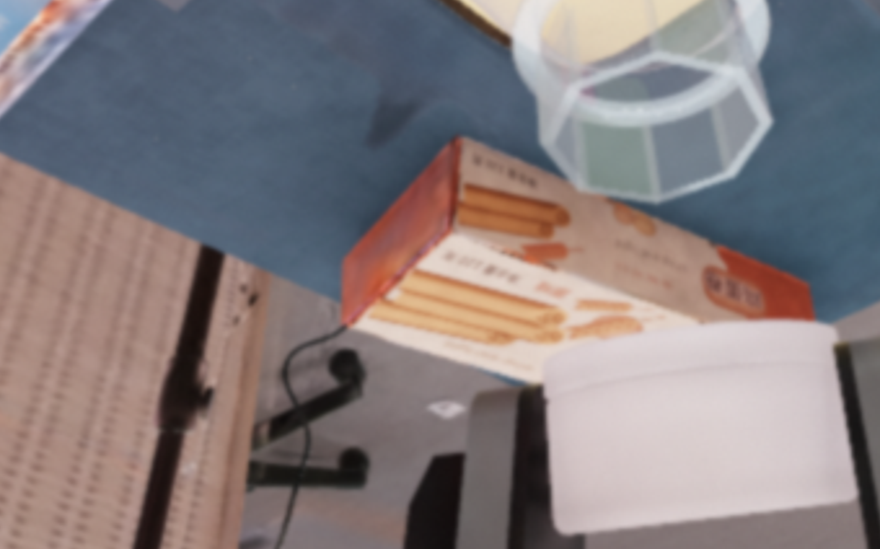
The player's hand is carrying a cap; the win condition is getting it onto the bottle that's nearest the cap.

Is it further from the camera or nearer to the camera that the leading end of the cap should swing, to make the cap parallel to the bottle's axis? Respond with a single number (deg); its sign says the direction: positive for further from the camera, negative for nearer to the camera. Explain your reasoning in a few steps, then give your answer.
If it were straight, the cap would be seen about 61° from end-on
It's seen about 82° from end-on
Its tail end leans 82 - 61 = 21° further from the camera, so its leading end points nearer to the camera
Answer: +21

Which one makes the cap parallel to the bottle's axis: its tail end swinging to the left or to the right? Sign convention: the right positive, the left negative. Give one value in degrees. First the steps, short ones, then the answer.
Leading end at (689,349)
10 mm back along its center line: (700,446)
If it were straight, that would be at (702,436)
The difference has a component of 3.8 px to the left
At about 9.64 px/mm, that's 3.8 / 9.64 = 0.4 mm
Its tail end leans asin(0.4 / 10) = 2° that way, so its leading end points to the right
Answer: +2

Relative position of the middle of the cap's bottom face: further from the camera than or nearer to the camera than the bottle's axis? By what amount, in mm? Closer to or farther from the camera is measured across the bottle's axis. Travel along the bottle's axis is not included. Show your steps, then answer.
Leading end at (689,349), bottle at (658,133)
Gap along the axis ≈ 20.7 mm
Pushed straight on, it lands at (666,196)
Its miss has a component of 63.9 px further from the camera
Scale that way ≈ 5.29 px/mm
Offset = 63.9 / 5.29 = 12.1 mm
Answer: further, 12.1 mm
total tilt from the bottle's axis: 21°
